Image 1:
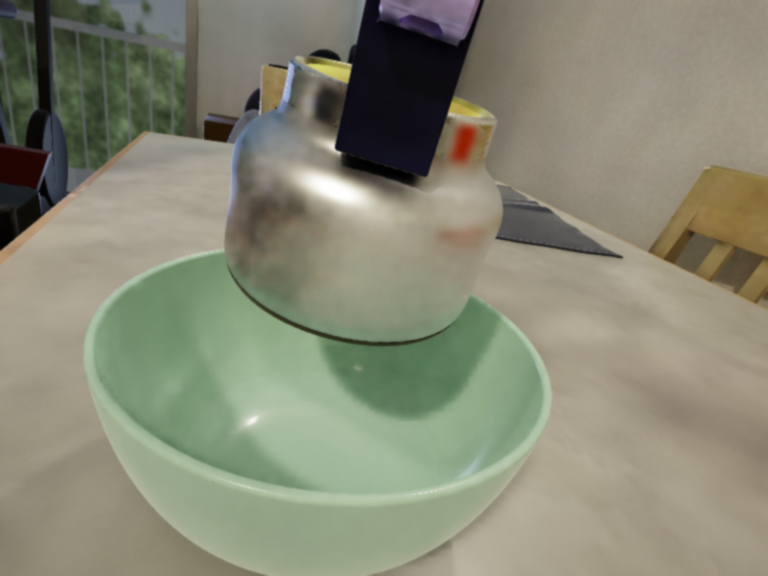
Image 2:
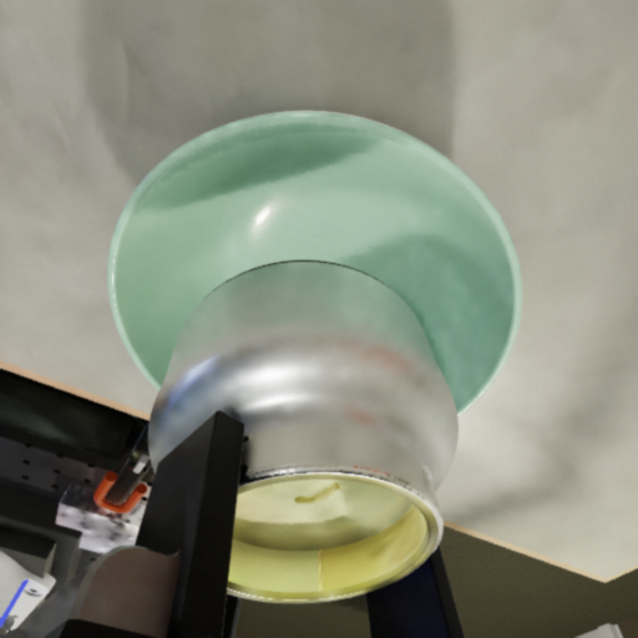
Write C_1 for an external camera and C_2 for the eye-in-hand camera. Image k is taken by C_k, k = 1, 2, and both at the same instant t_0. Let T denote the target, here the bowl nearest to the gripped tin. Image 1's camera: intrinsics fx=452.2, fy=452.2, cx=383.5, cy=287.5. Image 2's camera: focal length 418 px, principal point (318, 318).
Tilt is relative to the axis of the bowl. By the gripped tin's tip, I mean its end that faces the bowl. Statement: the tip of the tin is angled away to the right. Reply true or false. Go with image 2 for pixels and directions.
false
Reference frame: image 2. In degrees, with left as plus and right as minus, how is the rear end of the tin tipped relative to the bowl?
-8°
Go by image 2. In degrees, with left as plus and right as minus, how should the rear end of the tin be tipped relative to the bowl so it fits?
+8°
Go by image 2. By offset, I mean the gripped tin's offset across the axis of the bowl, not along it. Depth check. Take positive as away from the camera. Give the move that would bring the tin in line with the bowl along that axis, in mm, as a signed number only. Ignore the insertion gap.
+2
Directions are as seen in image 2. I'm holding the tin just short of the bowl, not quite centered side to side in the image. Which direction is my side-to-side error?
Leftward.
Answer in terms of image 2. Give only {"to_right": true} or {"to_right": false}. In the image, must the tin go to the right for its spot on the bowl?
{"to_right": true}
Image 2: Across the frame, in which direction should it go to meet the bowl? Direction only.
right
